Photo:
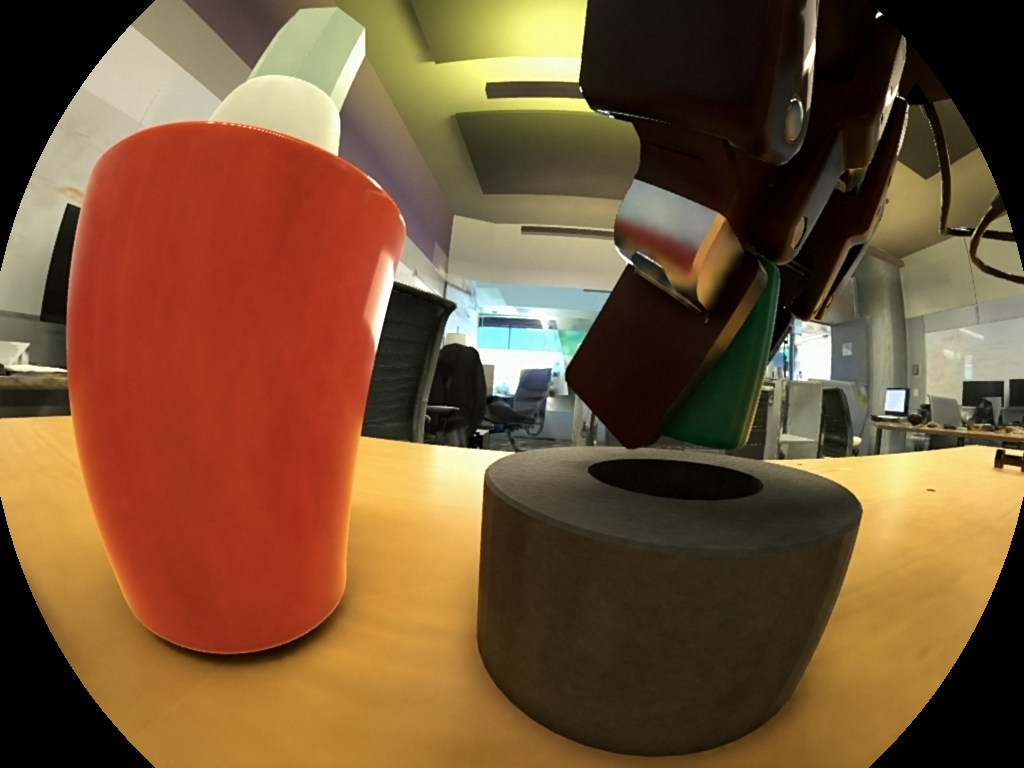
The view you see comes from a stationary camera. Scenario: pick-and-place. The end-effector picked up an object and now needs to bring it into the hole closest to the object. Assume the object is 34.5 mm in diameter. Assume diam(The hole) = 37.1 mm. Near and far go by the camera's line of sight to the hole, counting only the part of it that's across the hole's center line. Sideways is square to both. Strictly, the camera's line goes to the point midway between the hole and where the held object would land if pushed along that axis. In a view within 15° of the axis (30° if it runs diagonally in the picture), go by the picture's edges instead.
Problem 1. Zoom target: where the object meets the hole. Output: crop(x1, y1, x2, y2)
crop(530, 320, 880, 670)
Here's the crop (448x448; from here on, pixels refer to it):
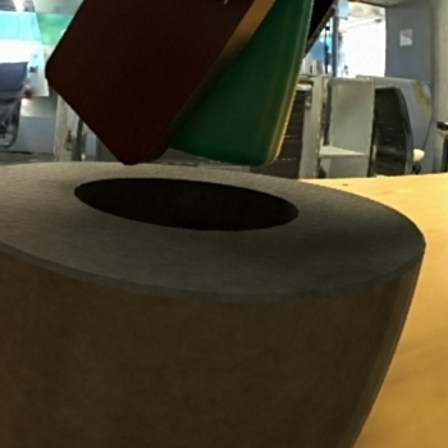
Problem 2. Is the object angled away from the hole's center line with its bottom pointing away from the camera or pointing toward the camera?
Away
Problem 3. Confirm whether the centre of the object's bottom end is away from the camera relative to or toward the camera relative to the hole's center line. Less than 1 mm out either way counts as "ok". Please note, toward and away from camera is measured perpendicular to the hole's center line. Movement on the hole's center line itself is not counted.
Away
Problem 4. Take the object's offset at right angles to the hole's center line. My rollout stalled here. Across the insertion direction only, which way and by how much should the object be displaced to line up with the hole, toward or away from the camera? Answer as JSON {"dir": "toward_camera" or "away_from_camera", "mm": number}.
{"dir": "toward_camera", "mm": 6.1}
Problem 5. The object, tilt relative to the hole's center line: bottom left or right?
Left
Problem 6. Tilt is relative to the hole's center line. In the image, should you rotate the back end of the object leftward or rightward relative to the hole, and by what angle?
Leftward, 12°
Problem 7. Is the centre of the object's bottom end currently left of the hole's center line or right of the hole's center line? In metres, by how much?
Left, 0.0021 m
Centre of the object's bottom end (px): [181, 134]
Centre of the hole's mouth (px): [186, 198]
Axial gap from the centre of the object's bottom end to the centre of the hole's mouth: 0.0097 m
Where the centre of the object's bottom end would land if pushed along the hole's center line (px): [175, 190]
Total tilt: 13°
